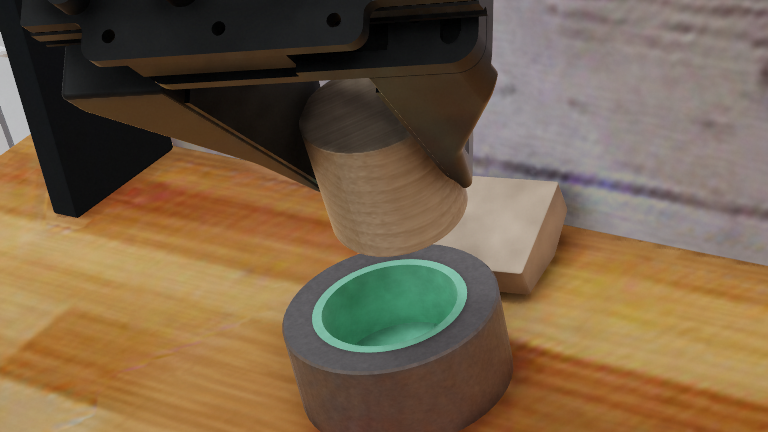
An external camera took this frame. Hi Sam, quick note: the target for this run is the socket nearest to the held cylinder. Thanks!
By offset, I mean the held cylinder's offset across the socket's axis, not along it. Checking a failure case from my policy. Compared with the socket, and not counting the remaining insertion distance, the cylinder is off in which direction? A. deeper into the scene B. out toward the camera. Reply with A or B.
B
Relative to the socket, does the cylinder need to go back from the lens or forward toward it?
Back from the lens, 11.1 mm.
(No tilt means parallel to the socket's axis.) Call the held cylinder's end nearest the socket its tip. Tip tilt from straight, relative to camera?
9° away from the camera.
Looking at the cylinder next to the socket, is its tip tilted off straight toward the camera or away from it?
Its tip is tilted off away from the camera.
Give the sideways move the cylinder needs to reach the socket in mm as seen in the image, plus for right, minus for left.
-7.3 mm
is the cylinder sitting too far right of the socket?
yes
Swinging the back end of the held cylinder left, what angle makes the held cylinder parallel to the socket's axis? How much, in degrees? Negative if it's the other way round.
-3
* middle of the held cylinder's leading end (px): (399,210)
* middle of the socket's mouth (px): (389,304)
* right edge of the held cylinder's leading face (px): (466,191)
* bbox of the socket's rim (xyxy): [321, 264, 457, 346]
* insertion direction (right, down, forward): [0.20, 0.84, 0.51]
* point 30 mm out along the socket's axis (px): (363,196)
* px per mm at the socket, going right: 4.2
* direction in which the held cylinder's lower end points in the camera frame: [0.23, 0.74, 0.63]
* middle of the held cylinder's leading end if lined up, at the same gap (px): (362,193)
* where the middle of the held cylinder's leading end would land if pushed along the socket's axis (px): (425,322)
